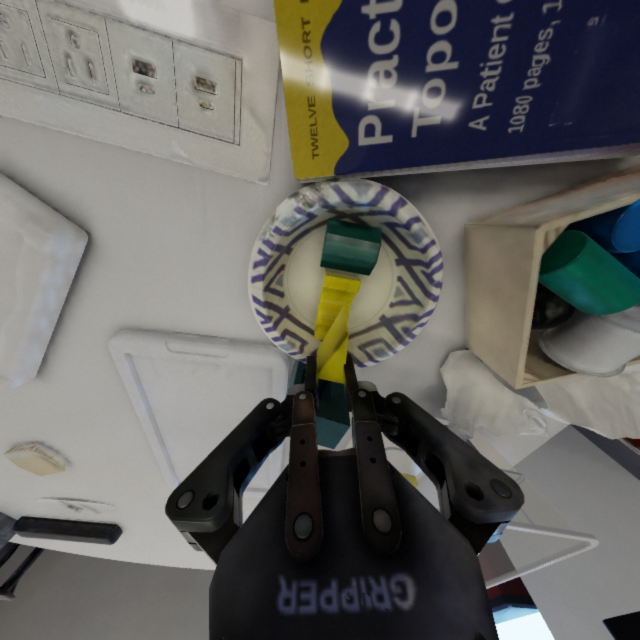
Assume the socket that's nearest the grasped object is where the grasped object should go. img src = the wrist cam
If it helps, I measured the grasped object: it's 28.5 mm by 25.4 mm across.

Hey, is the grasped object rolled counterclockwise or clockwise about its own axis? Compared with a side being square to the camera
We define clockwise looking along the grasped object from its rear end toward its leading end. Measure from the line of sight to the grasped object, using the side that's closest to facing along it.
counterclockwise
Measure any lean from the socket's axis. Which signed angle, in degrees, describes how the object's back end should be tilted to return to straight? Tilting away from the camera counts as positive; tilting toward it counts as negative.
+15°
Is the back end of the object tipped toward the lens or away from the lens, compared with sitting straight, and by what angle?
Toward the lens, 15°
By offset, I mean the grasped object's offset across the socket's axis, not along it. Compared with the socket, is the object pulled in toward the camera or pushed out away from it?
Pushed out
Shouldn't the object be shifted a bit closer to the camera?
Yes
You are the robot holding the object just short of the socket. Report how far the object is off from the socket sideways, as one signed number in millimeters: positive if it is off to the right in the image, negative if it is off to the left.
+2.9 mm
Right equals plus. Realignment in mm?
-2.9 mm
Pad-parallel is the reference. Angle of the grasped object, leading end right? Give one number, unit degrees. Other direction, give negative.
-23
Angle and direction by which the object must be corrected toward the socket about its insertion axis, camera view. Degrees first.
7° clockwise
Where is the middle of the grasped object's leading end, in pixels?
(329, 366)
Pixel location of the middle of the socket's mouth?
(316, 384)
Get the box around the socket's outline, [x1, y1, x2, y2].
[299, 368, 331, 403]
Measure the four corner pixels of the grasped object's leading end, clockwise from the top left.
(316, 350), (341, 356), (343, 384), (315, 378)
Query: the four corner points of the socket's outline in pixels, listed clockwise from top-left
(303, 368), (330, 377), (331, 403), (299, 393)
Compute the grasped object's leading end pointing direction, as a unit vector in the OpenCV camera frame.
[-0.35, 0.68, 0.65]
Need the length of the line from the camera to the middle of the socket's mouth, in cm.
18.3 cm
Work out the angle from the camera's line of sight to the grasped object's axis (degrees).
40
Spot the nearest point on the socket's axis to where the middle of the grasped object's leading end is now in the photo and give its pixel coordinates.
(324, 370)
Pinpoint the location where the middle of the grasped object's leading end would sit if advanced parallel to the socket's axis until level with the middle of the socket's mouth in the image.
(321, 381)
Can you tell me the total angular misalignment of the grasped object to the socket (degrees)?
16
